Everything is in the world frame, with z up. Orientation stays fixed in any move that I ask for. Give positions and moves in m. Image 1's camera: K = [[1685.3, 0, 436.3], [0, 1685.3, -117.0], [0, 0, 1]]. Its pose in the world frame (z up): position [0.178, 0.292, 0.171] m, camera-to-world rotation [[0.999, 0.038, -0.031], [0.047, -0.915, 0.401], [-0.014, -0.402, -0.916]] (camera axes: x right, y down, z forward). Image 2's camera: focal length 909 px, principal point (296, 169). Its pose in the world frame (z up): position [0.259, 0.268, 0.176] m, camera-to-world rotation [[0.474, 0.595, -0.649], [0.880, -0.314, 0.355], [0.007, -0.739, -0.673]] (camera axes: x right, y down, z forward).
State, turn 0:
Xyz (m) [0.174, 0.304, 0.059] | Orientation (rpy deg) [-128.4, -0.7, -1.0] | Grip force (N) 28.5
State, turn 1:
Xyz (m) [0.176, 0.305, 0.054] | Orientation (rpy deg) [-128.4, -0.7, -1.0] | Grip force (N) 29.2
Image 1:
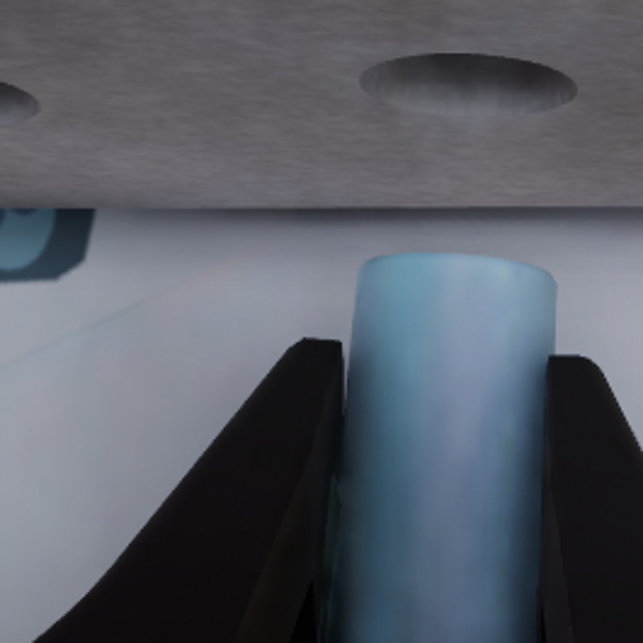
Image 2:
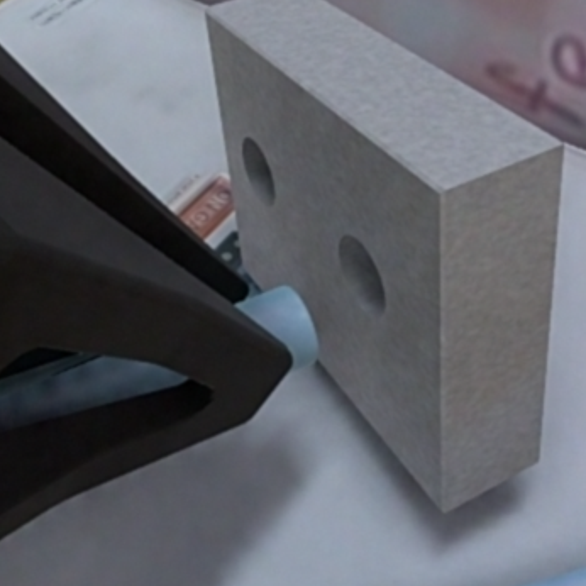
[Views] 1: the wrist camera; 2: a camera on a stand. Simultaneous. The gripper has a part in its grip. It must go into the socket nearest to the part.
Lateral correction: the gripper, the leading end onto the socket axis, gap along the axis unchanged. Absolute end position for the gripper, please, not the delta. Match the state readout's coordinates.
[0.176, 0.305, 0.060]
